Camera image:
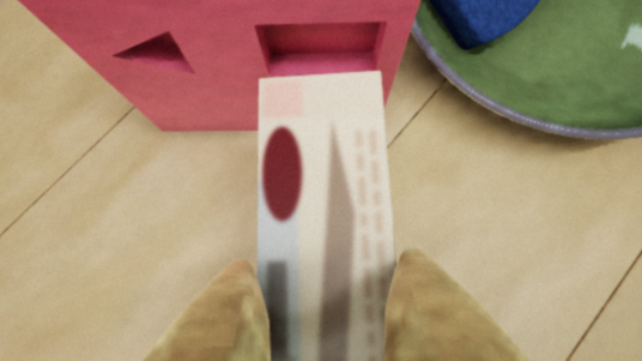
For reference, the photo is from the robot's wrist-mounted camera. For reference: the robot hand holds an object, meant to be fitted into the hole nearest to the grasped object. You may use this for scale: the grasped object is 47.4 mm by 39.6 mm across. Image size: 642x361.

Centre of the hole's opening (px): (320, 51)
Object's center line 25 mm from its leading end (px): (323, 149)
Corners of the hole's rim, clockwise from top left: (253, 24), (387, 21), (375, 73), (268, 75)
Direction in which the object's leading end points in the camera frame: [-0.02, -0.96, 0.29]
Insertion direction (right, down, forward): [0.01, -0.95, 0.30]
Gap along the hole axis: 19 mm
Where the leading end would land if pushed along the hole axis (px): (321, 54)
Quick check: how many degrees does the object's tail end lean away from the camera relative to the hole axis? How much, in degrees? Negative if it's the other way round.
1
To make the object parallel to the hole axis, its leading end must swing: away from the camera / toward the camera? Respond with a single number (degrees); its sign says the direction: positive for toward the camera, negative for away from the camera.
-1
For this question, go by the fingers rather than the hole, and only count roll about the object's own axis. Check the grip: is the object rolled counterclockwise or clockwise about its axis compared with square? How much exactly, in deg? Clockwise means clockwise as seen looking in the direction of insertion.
2° counterclockwise
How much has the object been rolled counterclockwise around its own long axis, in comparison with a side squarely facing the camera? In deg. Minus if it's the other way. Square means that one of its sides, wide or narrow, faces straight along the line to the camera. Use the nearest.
2
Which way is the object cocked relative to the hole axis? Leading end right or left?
Left
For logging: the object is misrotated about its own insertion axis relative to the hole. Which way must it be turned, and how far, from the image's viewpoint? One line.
clockwise 3 degrees
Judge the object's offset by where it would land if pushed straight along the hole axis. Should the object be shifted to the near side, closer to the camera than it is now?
Yes
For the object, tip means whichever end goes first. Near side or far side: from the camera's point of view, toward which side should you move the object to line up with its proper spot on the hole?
Near side
